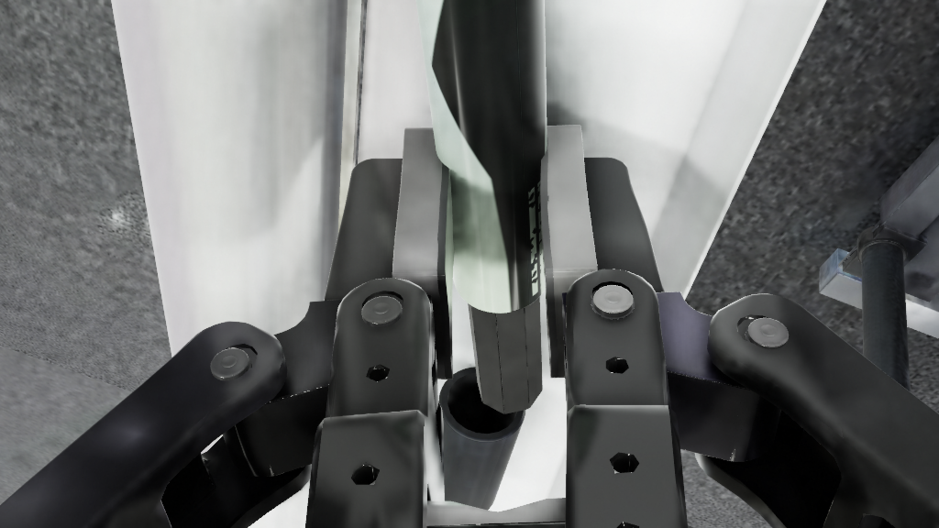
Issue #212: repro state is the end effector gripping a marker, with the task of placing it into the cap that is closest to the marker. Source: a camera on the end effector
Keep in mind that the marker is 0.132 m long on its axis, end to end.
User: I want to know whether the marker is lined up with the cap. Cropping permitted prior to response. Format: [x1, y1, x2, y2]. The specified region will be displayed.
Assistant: [390, 160, 680, 450]
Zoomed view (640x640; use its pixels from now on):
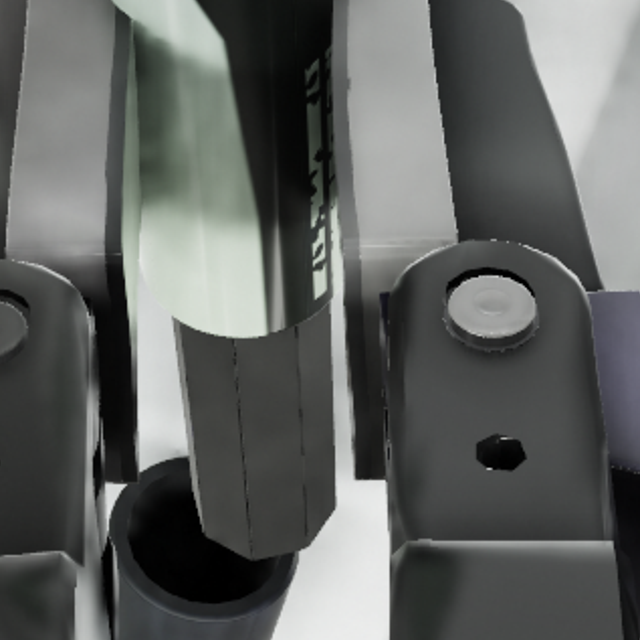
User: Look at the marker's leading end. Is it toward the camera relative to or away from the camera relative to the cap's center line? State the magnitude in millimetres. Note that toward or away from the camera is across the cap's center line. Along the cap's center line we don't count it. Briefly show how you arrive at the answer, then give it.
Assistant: Leading end at x=264, y=498, cap at x=205, y=534
Gap along the axis ≈ 6.5 mm
Pushed straight in, it lands at x=253, y=534
Its miss has a component of 13.3 px away from the camera
Scale that way ≈ 8.68 px/mm
Offset = 13.3 / 8.68 = 1.5 mm
=> Away, 1.5 mm
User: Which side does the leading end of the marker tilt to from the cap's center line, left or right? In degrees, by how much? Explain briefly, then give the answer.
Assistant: Leading end at x=264, y=498
50 mm back along its center line: x=238, y=148
If it were straight, that would be at x=368, y=148
The difference has a component of 125.3 px left
At about 12.83 px/mm, that's 125.3 / 12.83 = 9.8 mm
Its rear end leans asin(9.8 / 50) = 11° that way, so its leading end points right
=> Right, 11°
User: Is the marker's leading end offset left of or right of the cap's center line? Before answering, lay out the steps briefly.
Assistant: Leading end at x=264, y=498, cap at x=205, y=534
Gap along the axis ≈ 6.5 mm
Pushed straight in, it lands at x=253, y=534
Its miss has a component of 46.5 px right
Scale that way ≈ 10.3 px/mm
Offset = 46.5 / 10.3 = 4.5 mm
=> Right
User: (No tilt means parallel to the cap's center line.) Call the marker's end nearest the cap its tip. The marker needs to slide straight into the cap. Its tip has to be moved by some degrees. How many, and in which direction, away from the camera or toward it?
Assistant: 3 degrees, toward the camera.
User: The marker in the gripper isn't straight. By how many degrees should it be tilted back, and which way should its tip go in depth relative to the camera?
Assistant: 3°, tip toward the camera
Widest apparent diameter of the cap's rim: 158 px
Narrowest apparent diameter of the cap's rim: 132 px
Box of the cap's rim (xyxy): [127, 468, 282, 603]
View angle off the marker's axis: 33°
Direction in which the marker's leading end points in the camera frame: [0.07, 0.64, 0.77]
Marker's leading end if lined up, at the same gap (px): x=215, y=497
